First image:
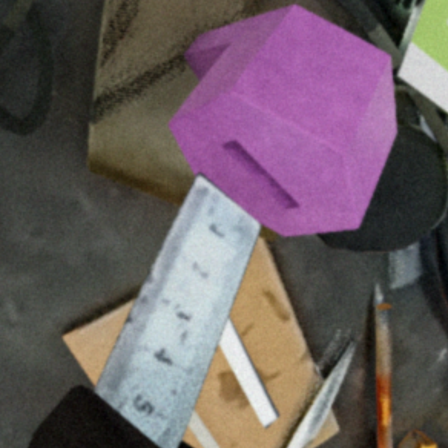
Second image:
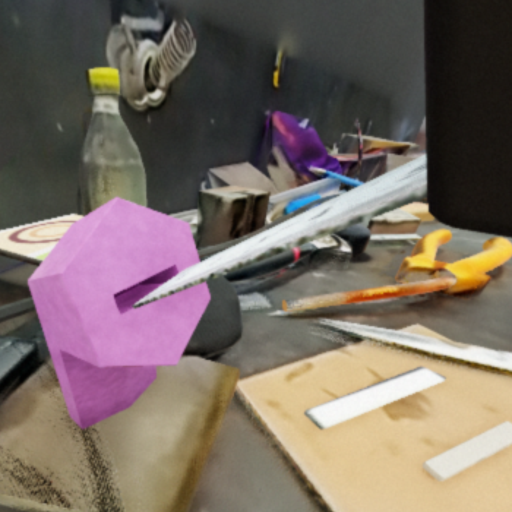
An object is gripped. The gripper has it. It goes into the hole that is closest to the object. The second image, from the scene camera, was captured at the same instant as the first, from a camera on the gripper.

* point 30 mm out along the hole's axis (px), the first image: (202, 279)
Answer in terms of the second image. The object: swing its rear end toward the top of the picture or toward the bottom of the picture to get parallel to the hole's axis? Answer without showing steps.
down
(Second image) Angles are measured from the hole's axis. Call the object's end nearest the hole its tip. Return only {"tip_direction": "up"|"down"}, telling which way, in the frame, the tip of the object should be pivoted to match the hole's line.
{"tip_direction": "up"}
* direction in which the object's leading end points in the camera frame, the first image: [0.29, -0.74, 0.60]
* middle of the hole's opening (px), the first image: (261, 176)
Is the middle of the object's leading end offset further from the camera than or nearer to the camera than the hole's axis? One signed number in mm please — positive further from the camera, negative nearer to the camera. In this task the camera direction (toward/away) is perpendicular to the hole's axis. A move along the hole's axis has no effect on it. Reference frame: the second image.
-5
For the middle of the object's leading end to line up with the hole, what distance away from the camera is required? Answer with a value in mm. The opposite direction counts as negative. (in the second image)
5
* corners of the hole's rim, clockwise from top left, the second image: (112, 295), (175, 264), (181, 281), (120, 315)
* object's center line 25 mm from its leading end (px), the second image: (234, 255)
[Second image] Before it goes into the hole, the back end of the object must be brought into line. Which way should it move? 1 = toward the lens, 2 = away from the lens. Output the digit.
2
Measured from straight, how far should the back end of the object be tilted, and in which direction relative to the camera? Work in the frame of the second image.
4°, away from the camera
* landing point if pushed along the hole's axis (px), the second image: (136, 289)
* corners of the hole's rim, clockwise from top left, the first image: (220, 144), (234, 139), (301, 206), (285, 209)
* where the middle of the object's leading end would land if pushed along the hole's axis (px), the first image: (252, 162)
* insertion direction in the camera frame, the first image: [0.44, -0.78, 0.45]
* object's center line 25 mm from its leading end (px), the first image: (192, 289)
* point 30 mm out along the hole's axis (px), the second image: (233, 283)
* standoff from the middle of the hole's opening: 11 mm
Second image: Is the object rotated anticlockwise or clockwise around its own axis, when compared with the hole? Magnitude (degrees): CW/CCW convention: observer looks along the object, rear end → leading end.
6 degrees anticlockwise
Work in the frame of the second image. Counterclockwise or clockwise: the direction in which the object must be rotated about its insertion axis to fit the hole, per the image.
clockwise
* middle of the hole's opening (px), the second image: (150, 287)
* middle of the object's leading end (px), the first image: (231, 197)
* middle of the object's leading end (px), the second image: (159, 288)
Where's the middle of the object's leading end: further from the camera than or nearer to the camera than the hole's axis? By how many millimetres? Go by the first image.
3 mm nearer
